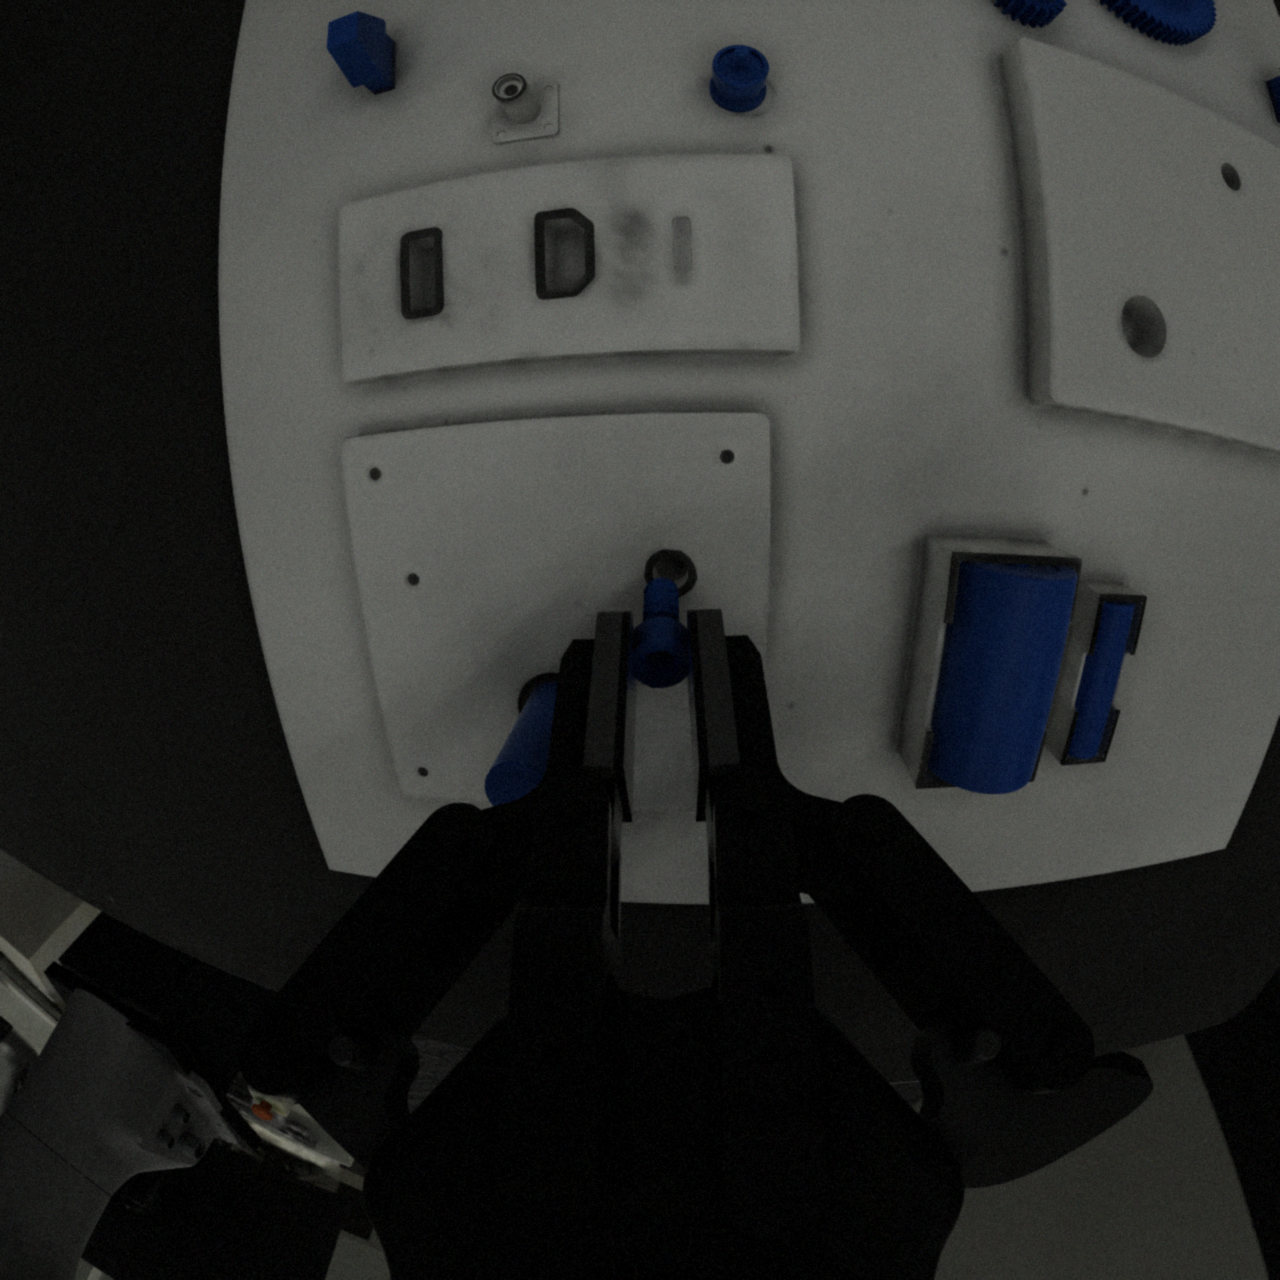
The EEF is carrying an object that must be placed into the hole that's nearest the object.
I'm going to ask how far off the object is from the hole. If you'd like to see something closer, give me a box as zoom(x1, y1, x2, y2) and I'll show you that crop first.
zoom(580, 540, 720, 680)
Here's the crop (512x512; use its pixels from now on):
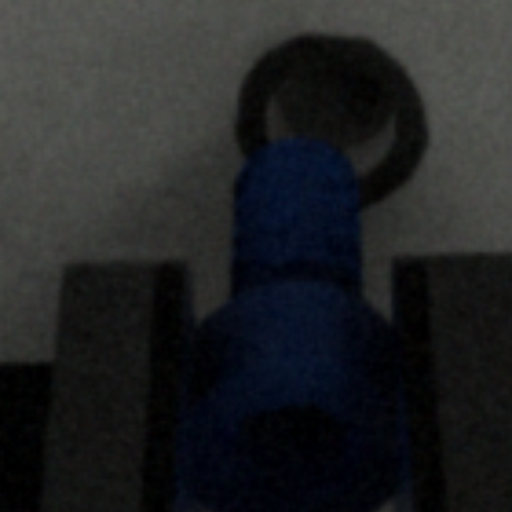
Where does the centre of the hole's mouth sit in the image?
[330, 125]
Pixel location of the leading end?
[296, 186]
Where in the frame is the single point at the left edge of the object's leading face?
[233, 178]
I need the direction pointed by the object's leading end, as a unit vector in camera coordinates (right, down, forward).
[0.02, -0.58, 0.82]
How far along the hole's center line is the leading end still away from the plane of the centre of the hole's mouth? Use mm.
7.5 mm
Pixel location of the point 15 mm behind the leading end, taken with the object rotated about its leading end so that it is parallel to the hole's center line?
[282, 259]
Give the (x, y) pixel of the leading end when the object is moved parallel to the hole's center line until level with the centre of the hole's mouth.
[302, 154]
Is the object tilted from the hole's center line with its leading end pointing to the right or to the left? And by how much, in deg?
6° left
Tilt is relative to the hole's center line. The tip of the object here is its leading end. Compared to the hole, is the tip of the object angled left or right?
Left.
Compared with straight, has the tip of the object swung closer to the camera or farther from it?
closer
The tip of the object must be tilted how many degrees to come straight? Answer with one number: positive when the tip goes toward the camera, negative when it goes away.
-14°
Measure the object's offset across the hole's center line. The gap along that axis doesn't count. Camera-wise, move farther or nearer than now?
Nearer
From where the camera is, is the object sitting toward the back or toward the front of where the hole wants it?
back
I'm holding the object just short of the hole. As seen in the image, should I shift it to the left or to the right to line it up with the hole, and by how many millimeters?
To the right, 1.5 mm
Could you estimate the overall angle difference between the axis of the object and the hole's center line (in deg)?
15
